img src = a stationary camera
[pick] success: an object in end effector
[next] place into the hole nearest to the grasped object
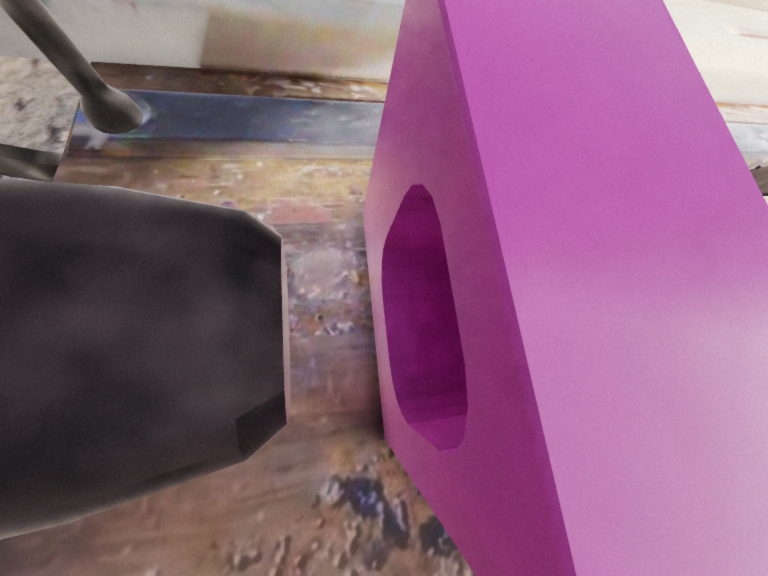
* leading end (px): (286, 329)
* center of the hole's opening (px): (406, 316)
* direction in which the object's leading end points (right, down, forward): [0.95, -0.04, 0.31]
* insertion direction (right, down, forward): [0.98, -0.06, 0.20]
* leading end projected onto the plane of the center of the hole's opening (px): (407, 318)

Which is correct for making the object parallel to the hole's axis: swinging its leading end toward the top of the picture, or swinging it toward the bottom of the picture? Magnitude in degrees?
0°

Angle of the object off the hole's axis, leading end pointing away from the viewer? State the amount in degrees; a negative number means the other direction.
+7

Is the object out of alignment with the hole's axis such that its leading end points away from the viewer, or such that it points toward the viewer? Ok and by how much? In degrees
away, 7°

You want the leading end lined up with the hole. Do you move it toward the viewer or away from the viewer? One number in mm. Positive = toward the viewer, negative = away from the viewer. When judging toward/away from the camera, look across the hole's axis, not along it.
-1
